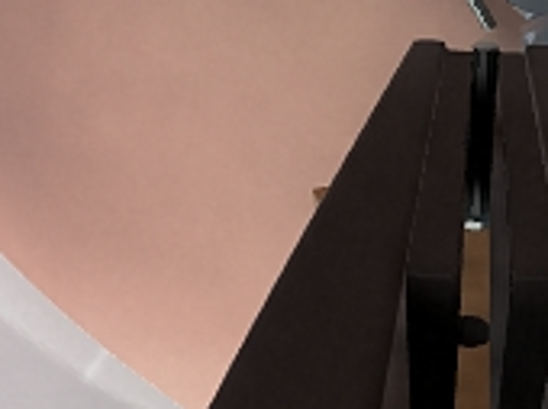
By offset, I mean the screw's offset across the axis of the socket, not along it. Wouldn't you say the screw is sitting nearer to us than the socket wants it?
Yes
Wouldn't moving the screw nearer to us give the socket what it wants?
No
